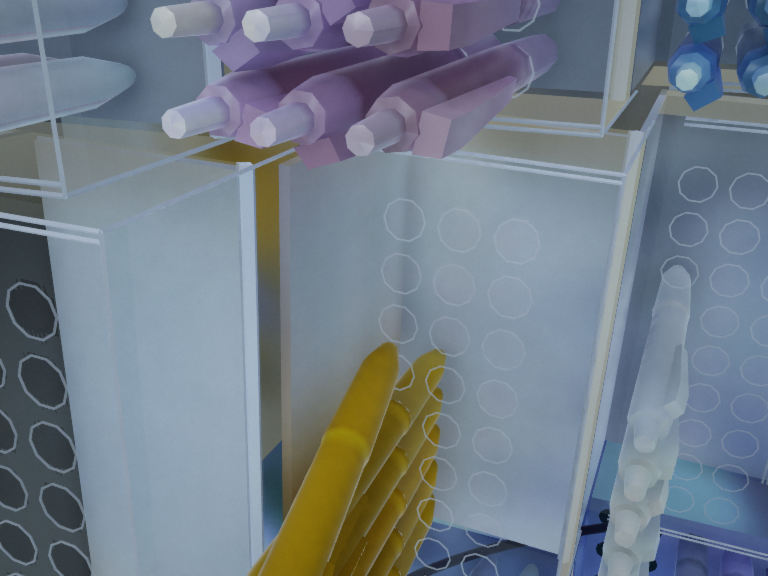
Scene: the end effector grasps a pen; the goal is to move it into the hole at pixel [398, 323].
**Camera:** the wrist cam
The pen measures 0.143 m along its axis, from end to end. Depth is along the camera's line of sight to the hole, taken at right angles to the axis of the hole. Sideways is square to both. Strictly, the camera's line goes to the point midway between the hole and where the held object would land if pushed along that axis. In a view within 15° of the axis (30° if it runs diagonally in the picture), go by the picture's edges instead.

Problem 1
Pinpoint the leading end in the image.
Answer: (391, 345)
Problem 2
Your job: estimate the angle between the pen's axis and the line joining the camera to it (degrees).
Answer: 33
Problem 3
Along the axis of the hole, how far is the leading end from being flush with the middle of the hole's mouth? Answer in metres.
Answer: 0.003 m
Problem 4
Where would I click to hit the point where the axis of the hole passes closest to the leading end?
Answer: (394, 327)
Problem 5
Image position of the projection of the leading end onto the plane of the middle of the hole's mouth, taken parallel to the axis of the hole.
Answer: (394, 341)
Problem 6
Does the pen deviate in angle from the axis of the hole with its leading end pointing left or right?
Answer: left
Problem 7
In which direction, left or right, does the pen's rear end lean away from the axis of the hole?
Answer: right
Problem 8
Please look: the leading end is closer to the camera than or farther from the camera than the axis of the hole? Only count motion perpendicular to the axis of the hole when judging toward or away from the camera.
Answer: farther
